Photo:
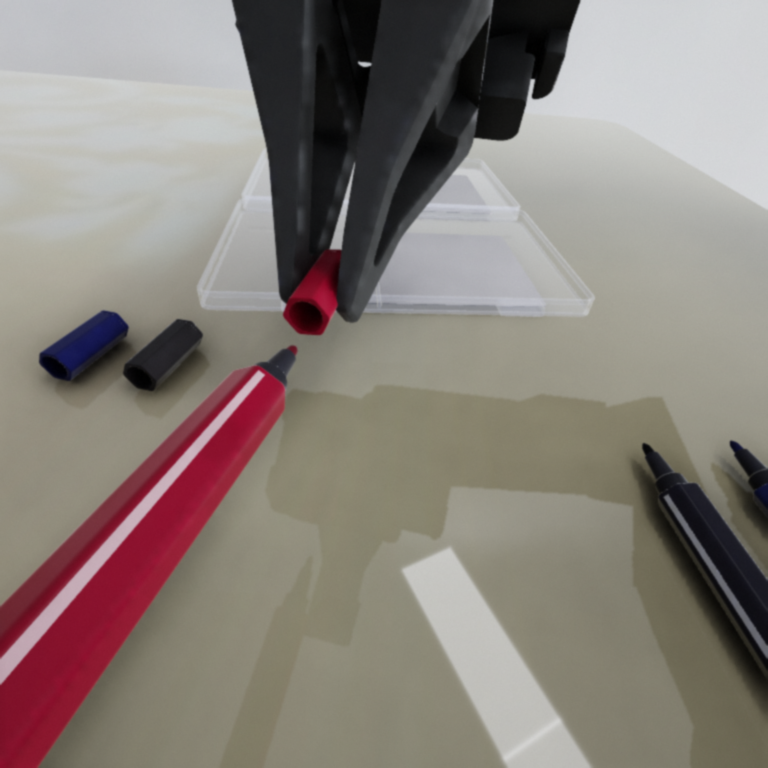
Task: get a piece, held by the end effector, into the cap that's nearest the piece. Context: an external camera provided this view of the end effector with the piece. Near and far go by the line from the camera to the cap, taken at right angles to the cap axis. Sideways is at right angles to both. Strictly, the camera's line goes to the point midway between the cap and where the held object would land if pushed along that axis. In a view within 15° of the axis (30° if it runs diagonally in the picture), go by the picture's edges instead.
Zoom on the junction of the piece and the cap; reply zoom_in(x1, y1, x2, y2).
zoom_in(150, 260, 410, 520)
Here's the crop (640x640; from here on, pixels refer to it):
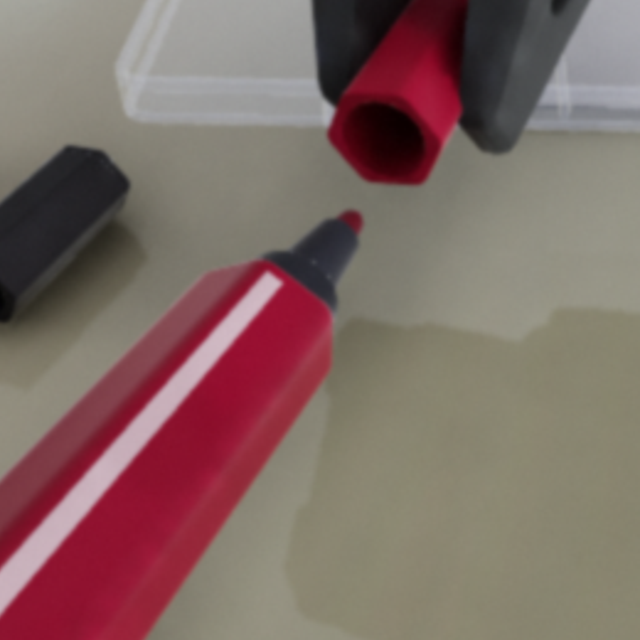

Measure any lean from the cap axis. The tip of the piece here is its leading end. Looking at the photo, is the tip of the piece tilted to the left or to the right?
To the right.

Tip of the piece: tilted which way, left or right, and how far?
5° to the right

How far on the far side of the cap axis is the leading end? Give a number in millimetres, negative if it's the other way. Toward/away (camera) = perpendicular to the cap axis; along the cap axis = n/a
-3

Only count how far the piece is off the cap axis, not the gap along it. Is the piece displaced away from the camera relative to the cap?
No

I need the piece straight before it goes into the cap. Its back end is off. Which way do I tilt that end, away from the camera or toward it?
Away from the camera.

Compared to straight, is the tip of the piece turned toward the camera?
No
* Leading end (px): (358, 213)
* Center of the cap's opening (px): (383, 141)
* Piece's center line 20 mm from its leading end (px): (252, 341)
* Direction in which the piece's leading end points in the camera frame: [0.20, -0.51, 0.84]

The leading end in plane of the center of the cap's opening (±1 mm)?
No
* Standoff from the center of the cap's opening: 14 mm
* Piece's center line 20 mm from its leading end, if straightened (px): (256, 378)
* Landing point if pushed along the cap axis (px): (411, 127)
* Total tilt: 10°
